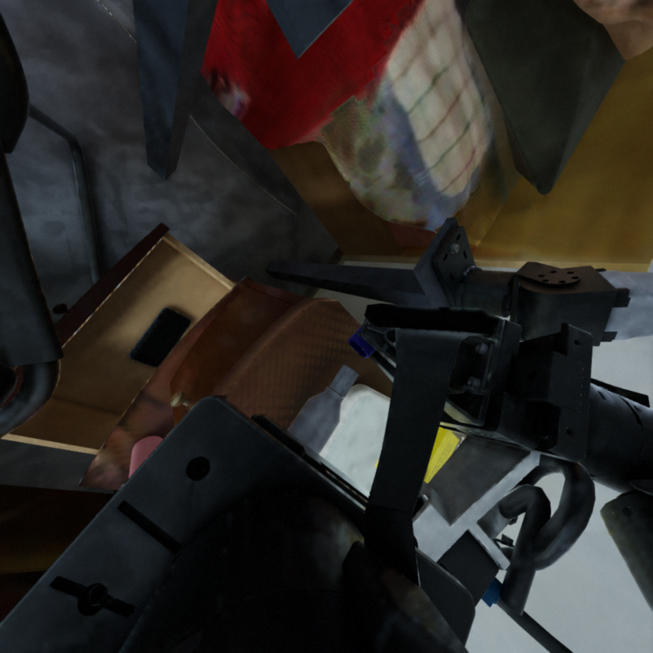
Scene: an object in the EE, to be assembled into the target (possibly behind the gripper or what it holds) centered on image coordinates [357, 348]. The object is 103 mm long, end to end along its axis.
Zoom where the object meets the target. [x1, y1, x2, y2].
[260, 310, 390, 440]
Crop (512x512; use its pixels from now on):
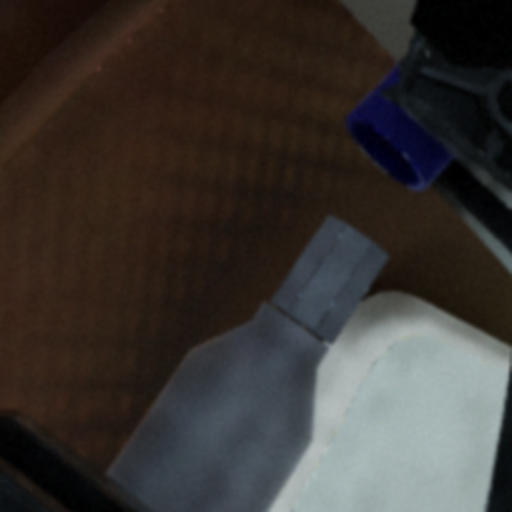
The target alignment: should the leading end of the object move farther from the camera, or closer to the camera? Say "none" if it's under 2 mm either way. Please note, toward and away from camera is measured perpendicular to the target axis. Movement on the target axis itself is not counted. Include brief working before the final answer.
Leading end at (357, 237), target at (384, 153)
Gap along the axis ≈ 10.9 mm
Pushed straight in, it lands at (397, 194)
Its miss has a component of 20.8 px farther from the camera
Scale that way ≈ 1.47 px/mm
Offset = 20.8 / 1.47 = 14.1 mm
Final answer: closer
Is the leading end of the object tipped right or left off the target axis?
left
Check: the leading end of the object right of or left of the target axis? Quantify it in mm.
right, 6.5 mm
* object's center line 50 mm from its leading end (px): (194, 485)
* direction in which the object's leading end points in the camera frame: [0.57, -0.79, 0.23]
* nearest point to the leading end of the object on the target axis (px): (341, 199)
